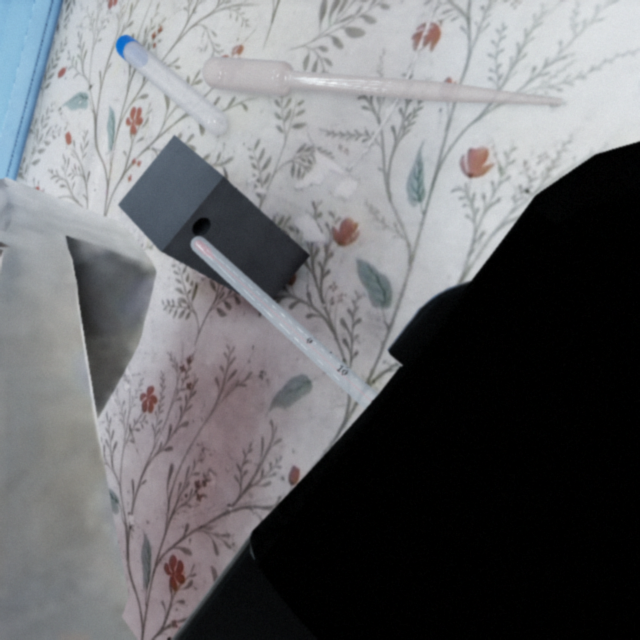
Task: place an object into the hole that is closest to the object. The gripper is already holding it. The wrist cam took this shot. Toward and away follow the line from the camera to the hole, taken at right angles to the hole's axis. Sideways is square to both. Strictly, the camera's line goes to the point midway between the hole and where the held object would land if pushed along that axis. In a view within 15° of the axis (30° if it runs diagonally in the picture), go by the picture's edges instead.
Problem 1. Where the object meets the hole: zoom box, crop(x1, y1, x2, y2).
crop(150, 190, 270, 310)
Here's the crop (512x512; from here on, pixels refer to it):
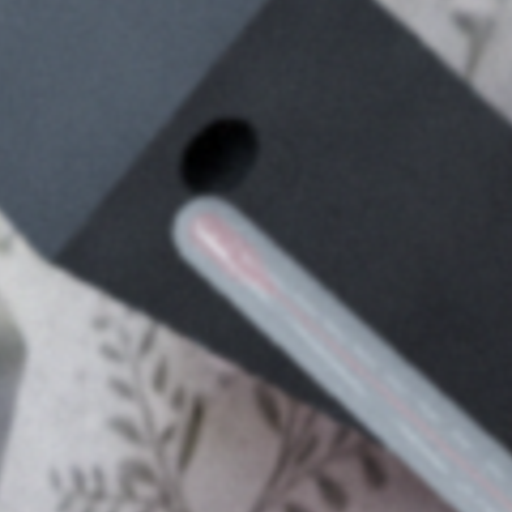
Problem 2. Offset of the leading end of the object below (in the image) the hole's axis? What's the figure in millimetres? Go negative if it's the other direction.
4.7
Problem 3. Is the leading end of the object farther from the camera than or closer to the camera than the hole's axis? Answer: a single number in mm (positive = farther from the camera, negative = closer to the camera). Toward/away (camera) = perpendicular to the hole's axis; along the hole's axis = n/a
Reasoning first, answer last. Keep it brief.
Leading end at (189, 214), hole at (220, 157)
Gap along the axis ≈ 3.4 mm
Pushed straight in, it lands at (164, 190)
Its miss has a component of 15.5 px closer to the camera
Scale that way ≈ 9.6 px/mm
Offset = 15.5 / 9.6 = 1.6 mm
Answer: -1.6
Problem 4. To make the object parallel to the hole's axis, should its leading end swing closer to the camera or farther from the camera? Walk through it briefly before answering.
Leading end at (189, 214)
30 mm back along its center line: (445, 447)
If it were straight, that would be at (422, 447)
The difference has a component of 16.8 px farther from the camera
At about 8.32 px/mm, that's 16.8 / 8.32 = 2.0 mm
Its back end leans asin(2.0 / 30) = 4° that way, so its leading end points closer to the camera
Answer: Farther
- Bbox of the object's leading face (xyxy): [162, 187, 215, 241]
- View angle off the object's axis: 50°
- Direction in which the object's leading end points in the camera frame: [-0.70, -0.60, 0.39]
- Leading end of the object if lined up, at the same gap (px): (244, 180)
